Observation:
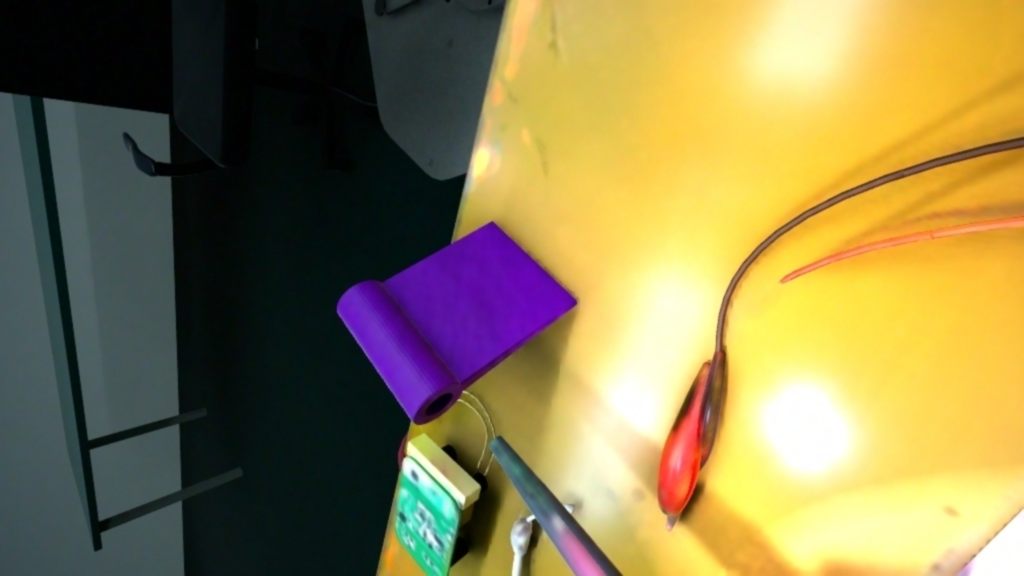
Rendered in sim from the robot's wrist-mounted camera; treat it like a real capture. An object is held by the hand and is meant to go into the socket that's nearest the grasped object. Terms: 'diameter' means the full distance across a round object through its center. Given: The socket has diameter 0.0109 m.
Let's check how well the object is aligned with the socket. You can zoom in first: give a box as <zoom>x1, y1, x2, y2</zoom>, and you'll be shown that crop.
<zoom>380, 340, 550, 510</zoom>
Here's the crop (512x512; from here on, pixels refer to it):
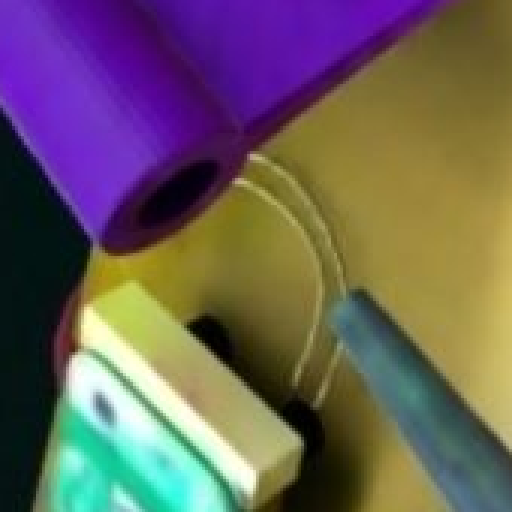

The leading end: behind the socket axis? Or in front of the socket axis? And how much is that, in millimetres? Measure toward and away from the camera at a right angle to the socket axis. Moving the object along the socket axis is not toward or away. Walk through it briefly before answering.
Leading end at [346, 305], socket at [177, 194]
Gap along the axis ≈ 20.6 mm
Pushed straight in, it lands at [235, 161]
Its miss has a component of 10.3 px away from the viewer
Scale that way ≈ 3.17 px/mm
Offset = 10.3 / 3.17 = 3.2 mm
Final answer: Behind, 3.2 mm

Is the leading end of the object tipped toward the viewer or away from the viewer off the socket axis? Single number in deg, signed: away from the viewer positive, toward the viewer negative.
6

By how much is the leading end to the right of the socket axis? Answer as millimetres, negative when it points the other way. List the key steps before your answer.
Leading end at [346, 305], socket at [177, 194]
Gap along the axis ≈ 20.6 mm
Pushed straight in, it lands at [235, 161]
Its miss has a component of 65.5 px to the right
Scale that way ≈ 9.22 px/mm
Offset = 65.5 / 9.22 = 7.1 mm
Final answer: 7.1

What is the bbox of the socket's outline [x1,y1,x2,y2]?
[134, 158, 219, 229]

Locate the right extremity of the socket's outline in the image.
[218, 162]

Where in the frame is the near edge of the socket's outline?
[165, 180]

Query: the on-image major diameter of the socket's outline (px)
102 px

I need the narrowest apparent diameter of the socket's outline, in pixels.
35 px

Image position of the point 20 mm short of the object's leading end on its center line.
[465, 460]

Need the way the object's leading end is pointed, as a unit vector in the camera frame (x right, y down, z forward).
[-0.61, -0.59, 0.53]

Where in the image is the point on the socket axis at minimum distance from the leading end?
[289, 344]

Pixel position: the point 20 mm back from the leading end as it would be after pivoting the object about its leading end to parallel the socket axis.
[468, 462]
